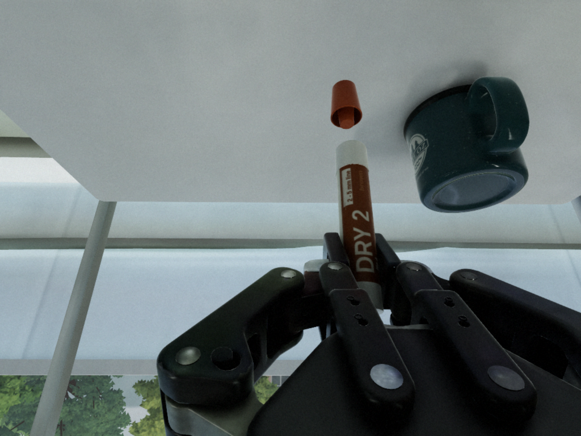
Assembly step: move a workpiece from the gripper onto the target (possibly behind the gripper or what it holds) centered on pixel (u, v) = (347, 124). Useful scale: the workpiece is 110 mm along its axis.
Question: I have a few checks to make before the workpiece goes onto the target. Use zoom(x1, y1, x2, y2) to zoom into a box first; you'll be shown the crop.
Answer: zoom(300, 90, 420, 210)
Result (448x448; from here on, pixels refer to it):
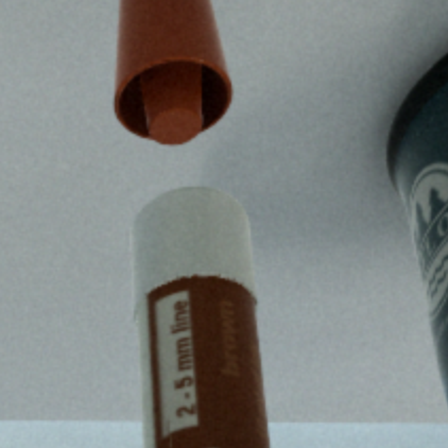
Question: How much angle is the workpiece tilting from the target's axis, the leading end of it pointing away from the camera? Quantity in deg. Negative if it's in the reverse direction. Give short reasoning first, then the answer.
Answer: If it were straight, the workpiece would be seen about 54° from end-on
It's seen about 49° from end-on
Its back end leans 54 - 49 = 5° toward the camera, so its leading end points away from the camera
So: 5
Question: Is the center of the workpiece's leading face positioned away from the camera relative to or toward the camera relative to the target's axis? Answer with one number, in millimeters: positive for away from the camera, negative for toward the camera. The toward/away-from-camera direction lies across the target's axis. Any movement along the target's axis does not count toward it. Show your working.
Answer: Leading end at (188,224), target at (175,128)
Gap along the axis ≈ 18.5 mm
Pushed straight on, it lands at (179,129)
Its miss has a component of 1.2 px away from the camera
Scale that way ≈ 4.26 px/mm
Offset = 1.2 / 4.26 = 0.3 mm
So: 0.3
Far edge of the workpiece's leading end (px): (191,262)
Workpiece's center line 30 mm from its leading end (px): (202,389)
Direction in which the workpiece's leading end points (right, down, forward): [0.03, -0.87, 0.50]
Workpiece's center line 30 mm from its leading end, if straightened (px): (205,397)
